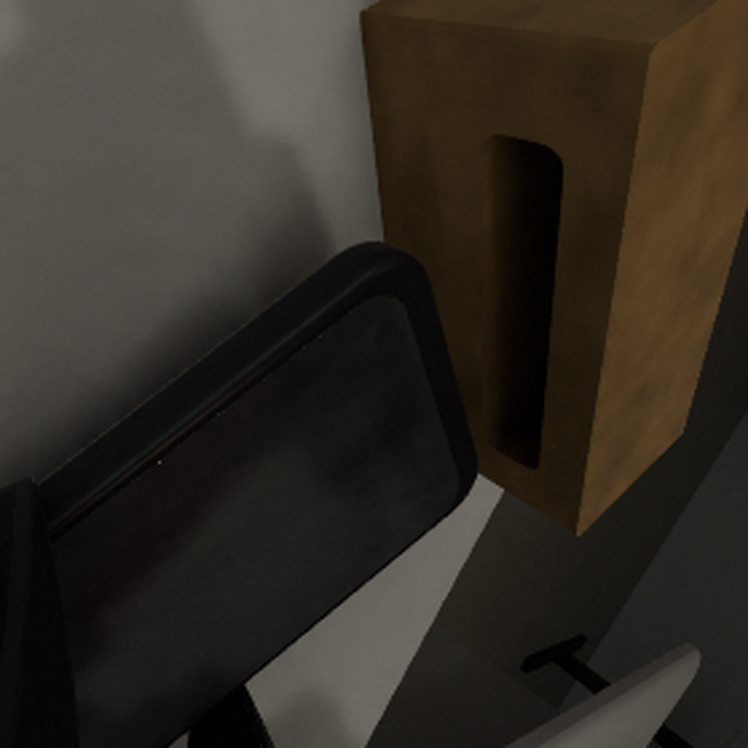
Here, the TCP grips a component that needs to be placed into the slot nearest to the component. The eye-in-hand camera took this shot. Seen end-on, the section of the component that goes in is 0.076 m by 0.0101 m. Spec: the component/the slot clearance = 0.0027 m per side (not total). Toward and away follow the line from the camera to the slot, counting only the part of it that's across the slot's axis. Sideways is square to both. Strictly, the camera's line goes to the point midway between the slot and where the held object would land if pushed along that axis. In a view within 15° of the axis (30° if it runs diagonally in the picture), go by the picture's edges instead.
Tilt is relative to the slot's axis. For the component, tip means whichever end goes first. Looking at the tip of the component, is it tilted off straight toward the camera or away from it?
Toward

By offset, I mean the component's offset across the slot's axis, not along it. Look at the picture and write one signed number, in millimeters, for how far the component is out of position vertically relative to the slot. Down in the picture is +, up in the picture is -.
-2.2 mm

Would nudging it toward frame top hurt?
Yes
